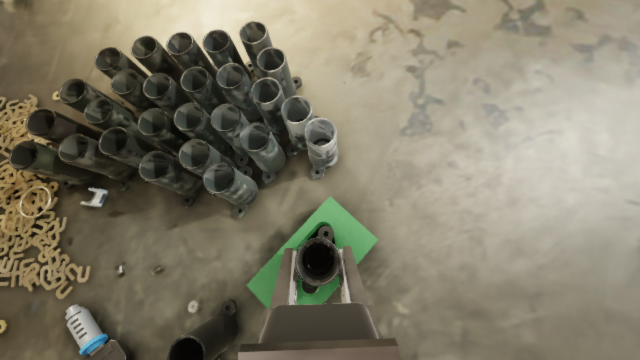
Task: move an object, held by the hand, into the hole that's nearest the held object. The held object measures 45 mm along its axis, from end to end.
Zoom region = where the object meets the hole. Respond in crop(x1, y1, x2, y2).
crop(230, 190, 380, 340)
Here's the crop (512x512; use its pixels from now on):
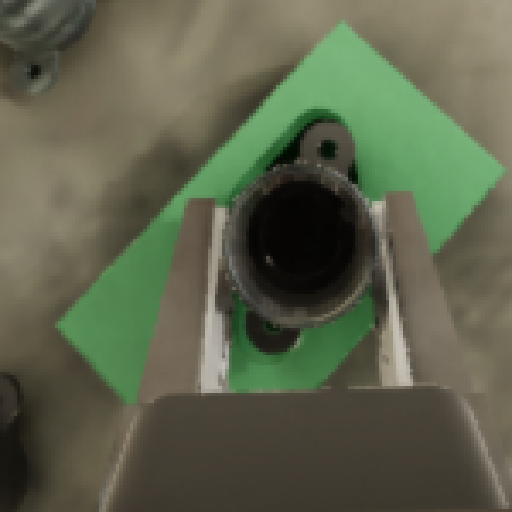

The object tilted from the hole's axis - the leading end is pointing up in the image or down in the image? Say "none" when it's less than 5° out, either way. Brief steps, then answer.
Leading end at (301, 233)
30 mm back along its center line: (300, 239)
If it were straight, that would be at (288, 244)
The difference has a component of 4.6 px up in the image
At about 6.94 px/mm, that's 4.6 / 6.94 = 0.7 mm
Its back end leans asin(0.7 / 30) = 1° that way, so its leading end points down in the image
So: none

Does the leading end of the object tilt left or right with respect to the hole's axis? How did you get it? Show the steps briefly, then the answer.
Leading end at (301, 233)
30 mm back along its center line: (300, 239)
If it were straight, that would be at (288, 244)
The difference has a component of 12.2 px right
At about 6.6 px/mm, that's 12.2 / 6.6 = 1.8 mm
Its back end leans asin(1.8 / 30) = 3° that way, so its leading end points left
So: left
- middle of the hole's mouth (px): (293, 232)
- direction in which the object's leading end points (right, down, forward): [0.00, 0.27, 0.96]
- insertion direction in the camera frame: [0.06, 0.25, 0.97]

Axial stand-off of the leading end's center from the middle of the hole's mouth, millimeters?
Unclear when looking along the axis: roughly 0 to 10 mm. A side view would help.
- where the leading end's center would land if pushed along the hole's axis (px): (302, 232)
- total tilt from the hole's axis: 4°
